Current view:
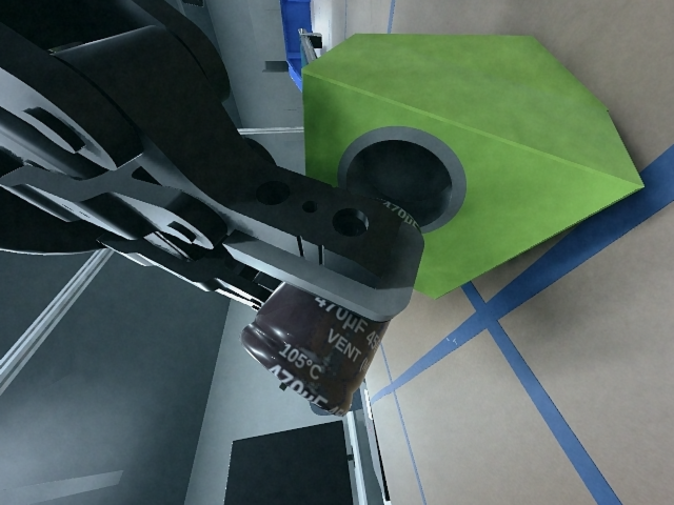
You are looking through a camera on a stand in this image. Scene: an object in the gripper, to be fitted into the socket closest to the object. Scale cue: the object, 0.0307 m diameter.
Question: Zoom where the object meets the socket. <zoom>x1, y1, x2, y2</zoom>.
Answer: <zoom>190, 60, 610, 480</zoom>
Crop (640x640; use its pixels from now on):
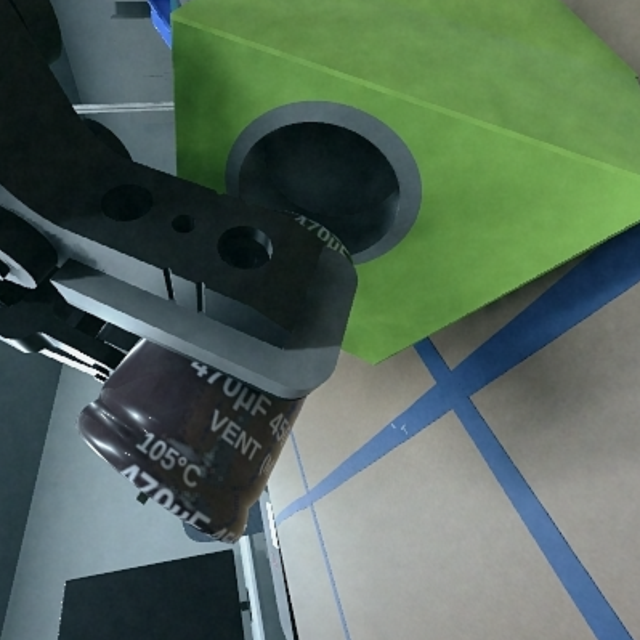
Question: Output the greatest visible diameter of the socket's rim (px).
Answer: 163 px
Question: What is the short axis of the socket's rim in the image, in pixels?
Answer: 134 px
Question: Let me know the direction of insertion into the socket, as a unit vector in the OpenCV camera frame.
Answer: [0.42, -0.77, 0.48]
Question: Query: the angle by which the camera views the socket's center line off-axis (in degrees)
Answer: 40°
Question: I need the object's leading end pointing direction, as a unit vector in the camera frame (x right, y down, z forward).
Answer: [0.53, -0.72, 0.45]
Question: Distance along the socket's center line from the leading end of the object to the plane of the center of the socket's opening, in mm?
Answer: 12 mm
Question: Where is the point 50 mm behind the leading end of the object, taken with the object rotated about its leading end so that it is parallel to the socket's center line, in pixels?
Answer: (184, 499)
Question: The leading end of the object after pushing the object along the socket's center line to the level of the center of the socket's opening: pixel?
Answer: (305, 228)
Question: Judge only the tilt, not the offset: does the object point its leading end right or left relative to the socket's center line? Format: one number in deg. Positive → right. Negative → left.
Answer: 7
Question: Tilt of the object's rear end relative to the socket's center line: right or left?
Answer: left
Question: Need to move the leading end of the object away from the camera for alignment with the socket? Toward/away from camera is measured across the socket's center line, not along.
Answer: no
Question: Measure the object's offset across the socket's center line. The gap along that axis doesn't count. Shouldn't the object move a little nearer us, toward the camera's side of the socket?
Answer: Yes
